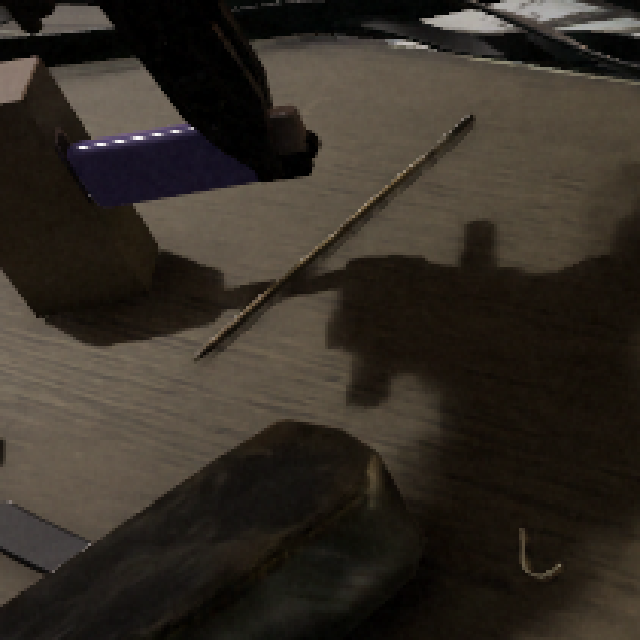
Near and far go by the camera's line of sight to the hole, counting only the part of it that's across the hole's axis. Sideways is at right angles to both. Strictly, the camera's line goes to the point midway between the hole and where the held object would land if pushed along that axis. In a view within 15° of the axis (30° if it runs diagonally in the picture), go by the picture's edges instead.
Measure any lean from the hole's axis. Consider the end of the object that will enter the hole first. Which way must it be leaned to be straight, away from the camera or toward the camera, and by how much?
Toward the camera, 4°
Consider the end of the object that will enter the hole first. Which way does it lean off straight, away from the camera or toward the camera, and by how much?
Away from the camera, 4°
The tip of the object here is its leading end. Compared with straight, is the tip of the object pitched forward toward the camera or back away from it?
The tip is pitched back away from the camera.
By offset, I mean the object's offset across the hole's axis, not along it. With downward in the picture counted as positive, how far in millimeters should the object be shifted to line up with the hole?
-3.3 mm
